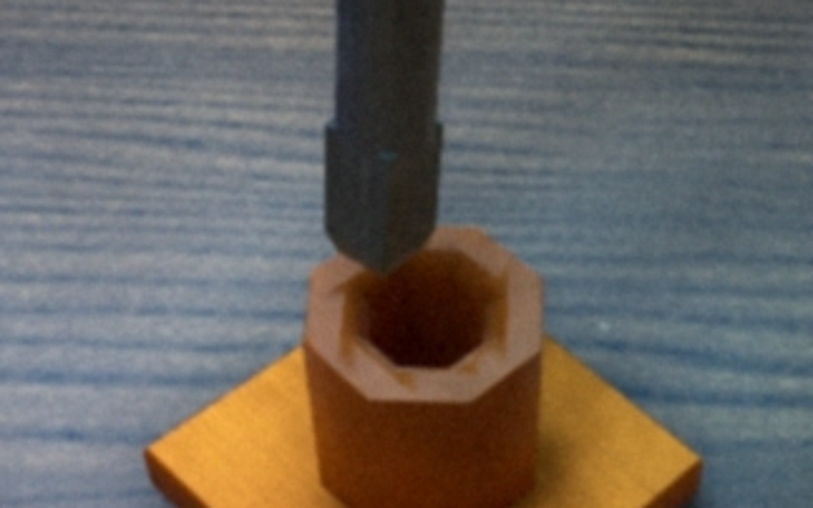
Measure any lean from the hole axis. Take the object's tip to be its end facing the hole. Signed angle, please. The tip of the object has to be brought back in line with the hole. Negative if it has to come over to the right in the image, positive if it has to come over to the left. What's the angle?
-4°
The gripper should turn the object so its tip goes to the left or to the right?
So the tip goes to the right.
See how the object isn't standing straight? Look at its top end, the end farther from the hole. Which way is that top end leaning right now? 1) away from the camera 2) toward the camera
1
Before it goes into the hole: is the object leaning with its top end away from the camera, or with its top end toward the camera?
away
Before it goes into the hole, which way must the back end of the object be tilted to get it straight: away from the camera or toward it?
The back end must be tilted 6° toward the camera.
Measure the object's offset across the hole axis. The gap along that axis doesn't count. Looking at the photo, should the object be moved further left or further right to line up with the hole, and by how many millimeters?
Further right, 4.5 mm
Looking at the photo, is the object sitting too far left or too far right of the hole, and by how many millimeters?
Too far left, 4.5 mm
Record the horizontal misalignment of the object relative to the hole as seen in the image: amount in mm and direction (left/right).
4.5 mm left
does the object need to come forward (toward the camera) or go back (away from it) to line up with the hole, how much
back, 5.6 mm
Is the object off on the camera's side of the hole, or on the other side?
the camera's side
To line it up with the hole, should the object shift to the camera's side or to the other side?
the other side
